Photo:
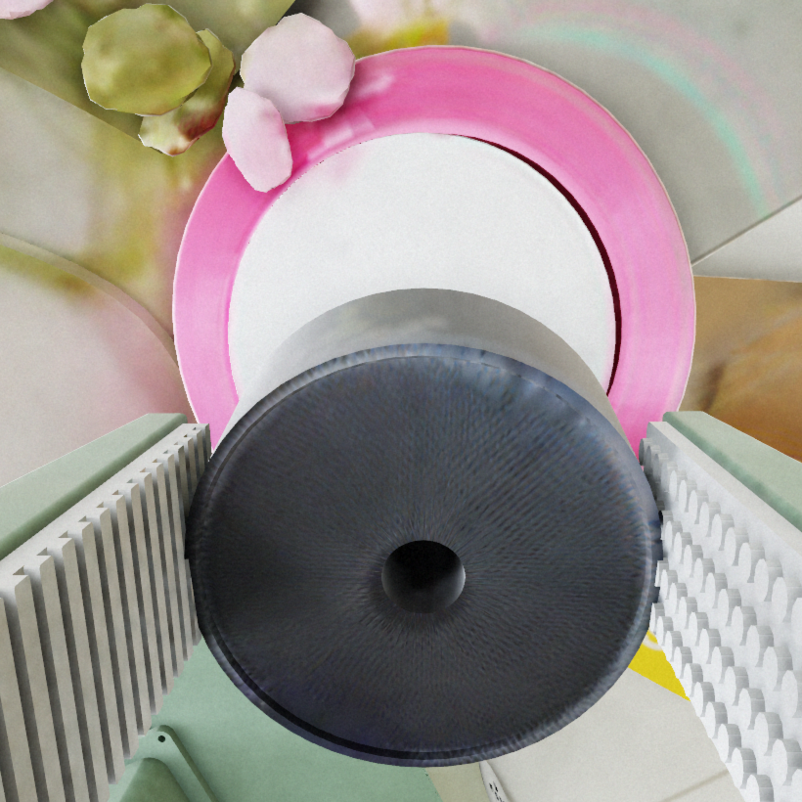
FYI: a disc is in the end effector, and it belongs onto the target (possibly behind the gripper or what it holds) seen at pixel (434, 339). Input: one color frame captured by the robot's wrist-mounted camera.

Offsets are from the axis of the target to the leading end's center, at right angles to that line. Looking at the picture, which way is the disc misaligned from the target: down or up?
Down

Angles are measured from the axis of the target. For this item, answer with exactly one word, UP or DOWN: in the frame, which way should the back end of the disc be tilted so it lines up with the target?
UP

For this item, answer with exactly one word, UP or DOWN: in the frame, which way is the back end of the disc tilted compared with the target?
DOWN

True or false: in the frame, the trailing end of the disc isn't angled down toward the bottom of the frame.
False

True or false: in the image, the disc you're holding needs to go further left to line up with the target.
False

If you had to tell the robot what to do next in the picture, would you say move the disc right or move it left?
I'd say move it right.
